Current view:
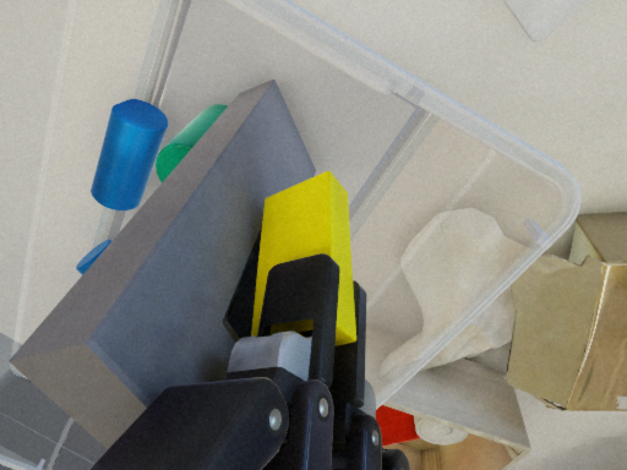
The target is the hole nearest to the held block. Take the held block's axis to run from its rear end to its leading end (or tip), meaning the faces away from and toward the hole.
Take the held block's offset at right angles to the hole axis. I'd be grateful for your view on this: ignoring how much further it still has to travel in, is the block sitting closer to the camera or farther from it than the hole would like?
closer

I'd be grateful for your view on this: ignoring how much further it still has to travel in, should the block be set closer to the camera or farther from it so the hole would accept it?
farther

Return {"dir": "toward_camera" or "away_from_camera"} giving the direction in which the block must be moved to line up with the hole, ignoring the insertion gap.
{"dir": "away_from_camera"}

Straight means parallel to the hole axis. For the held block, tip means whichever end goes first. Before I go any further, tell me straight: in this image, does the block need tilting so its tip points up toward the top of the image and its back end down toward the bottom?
Yes

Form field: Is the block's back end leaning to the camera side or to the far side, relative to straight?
The back end leans 6° to the camera side.

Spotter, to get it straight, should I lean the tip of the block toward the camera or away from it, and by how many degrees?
Toward the camera, 6°

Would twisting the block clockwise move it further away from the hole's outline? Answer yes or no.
No
